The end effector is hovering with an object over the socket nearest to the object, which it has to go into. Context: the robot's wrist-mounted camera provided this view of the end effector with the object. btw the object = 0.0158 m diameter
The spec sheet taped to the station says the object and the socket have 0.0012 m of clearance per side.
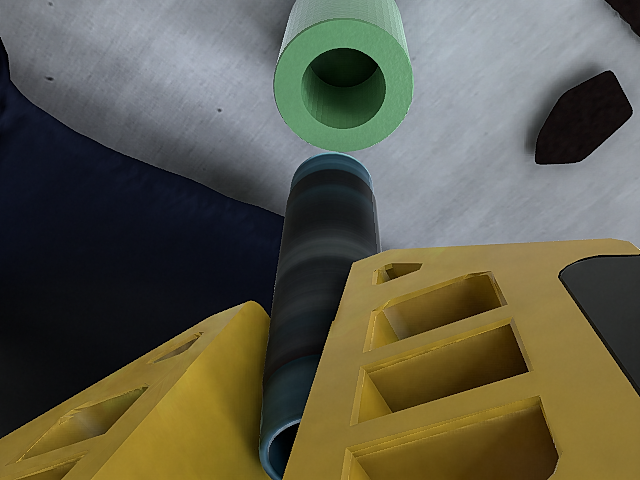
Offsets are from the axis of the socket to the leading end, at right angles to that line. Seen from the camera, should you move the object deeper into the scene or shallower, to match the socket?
Shallower
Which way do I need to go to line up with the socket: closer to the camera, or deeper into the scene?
Closer to the camera.
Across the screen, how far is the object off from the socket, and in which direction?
1.4 mm to the left
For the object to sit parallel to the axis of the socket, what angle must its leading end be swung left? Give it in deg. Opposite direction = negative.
-1
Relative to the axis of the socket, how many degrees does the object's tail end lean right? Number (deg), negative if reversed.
1
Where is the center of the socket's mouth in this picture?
[343, 89]
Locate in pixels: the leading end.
[331, 188]
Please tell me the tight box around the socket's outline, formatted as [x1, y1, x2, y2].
[300, 47, 386, 129]
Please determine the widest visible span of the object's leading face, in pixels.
82 px
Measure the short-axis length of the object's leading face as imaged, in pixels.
71 px
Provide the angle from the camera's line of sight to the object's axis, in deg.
30 degrees
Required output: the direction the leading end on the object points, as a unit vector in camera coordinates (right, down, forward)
[0.02, -0.57, 0.82]
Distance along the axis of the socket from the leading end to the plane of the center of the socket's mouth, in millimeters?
31.1 mm
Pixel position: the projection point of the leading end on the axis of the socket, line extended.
[341, 157]
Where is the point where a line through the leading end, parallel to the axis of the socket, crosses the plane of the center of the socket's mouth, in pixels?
[335, 116]
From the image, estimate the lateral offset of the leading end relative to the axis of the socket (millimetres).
6.4 mm
